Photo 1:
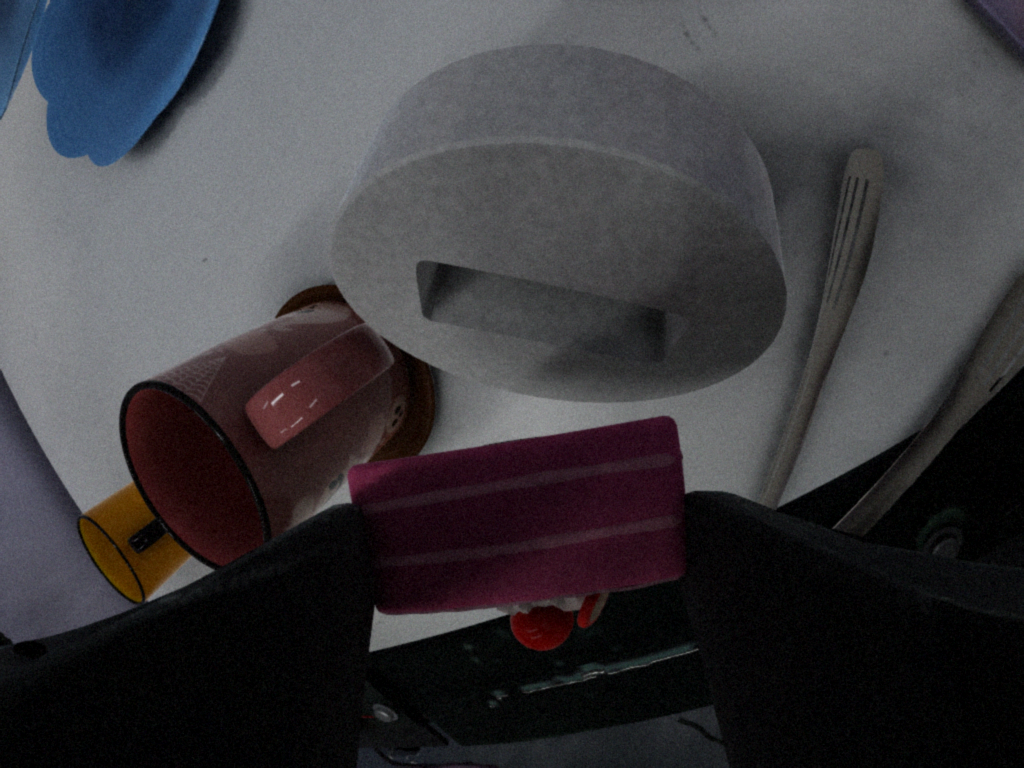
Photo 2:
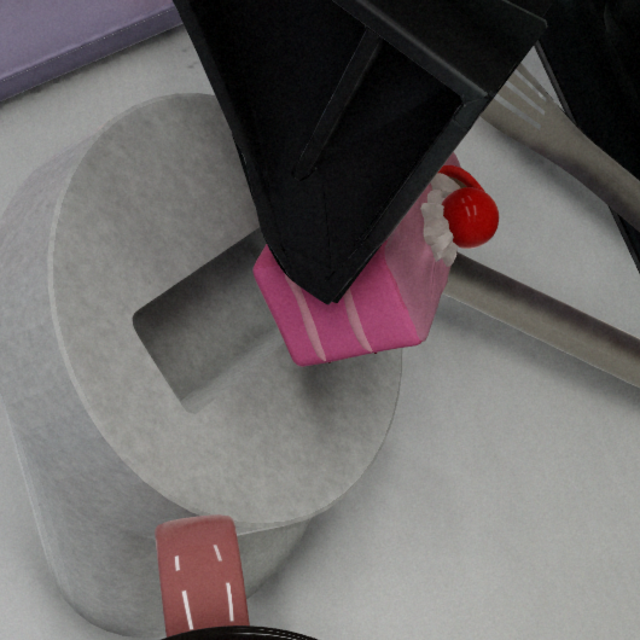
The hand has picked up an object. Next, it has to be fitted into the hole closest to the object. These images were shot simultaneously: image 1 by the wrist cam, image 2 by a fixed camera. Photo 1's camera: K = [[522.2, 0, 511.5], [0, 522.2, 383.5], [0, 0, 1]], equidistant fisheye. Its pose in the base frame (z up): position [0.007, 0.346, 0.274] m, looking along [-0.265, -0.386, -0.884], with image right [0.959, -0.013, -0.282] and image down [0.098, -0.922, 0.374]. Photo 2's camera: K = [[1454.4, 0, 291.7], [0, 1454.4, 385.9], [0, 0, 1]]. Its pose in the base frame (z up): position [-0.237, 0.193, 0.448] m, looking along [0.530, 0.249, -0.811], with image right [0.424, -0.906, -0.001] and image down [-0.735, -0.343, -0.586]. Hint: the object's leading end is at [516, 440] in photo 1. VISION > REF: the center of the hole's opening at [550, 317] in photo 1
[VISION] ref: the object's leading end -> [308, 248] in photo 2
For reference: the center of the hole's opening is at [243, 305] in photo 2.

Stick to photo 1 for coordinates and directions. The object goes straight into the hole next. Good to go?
Not yet. Swing the object's rear end 18 degrees left and 14 degrees toward the camera, pivoting on its leading end. Turn it 10 degrees clockwise, as seen from its rear end. Shift the object 3.2 mm right and 8.4 mm away from the camera. Then slide it straight in.
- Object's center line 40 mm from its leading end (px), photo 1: [541, 617]
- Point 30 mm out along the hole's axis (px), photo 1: [532, 426]
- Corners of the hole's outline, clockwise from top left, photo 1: [413, 258], [699, 315], [658, 365], [422, 320]
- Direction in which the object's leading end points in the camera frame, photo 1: [-0.14, -0.98, 0.15]
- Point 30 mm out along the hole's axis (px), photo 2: [316, 276]
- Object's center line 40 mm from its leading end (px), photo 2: [460, 210]
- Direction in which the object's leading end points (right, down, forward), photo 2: [-0.88, 0.18, 0.44]
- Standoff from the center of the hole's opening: 36.5 mm
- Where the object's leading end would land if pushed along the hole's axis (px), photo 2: [219, 285]
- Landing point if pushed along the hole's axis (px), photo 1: [540, 298]

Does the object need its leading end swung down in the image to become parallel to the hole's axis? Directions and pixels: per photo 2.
Yes

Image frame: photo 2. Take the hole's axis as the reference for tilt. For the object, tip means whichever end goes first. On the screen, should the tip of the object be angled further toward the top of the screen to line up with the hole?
No
